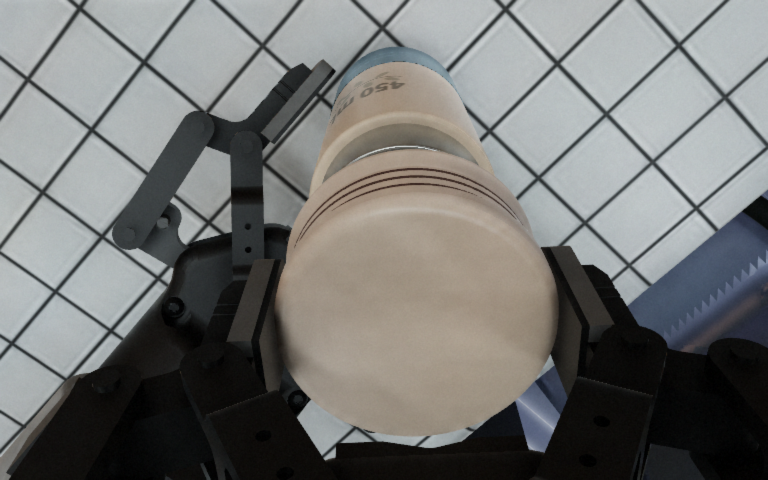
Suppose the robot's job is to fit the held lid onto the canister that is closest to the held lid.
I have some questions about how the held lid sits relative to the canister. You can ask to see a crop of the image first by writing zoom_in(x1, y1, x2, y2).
zoom_in(130, 50, 560, 480)
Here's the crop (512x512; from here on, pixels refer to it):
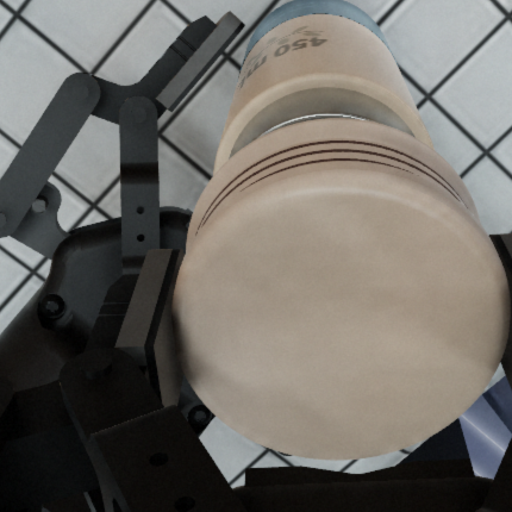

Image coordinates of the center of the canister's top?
[328, 219]

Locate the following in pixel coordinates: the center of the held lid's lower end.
[334, 256]

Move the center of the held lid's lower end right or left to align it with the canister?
Left

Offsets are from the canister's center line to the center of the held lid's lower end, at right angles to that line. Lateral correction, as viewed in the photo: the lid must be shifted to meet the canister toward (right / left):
Left

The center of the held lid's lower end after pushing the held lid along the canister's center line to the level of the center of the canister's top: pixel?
[329, 203]

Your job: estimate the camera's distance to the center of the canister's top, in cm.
21.8 cm

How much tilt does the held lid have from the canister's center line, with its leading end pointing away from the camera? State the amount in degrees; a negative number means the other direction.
-3

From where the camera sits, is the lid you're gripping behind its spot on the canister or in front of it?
In front

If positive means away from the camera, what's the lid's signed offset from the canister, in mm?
-5 mm

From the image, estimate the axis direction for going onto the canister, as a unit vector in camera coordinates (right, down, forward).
[0.00, -0.40, 0.92]

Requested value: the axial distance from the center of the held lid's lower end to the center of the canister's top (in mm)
32 mm

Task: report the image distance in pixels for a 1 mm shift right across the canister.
3.9

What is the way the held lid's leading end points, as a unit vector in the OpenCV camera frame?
[-0.02, -0.45, 0.89]

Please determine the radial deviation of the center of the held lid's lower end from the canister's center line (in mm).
5 mm
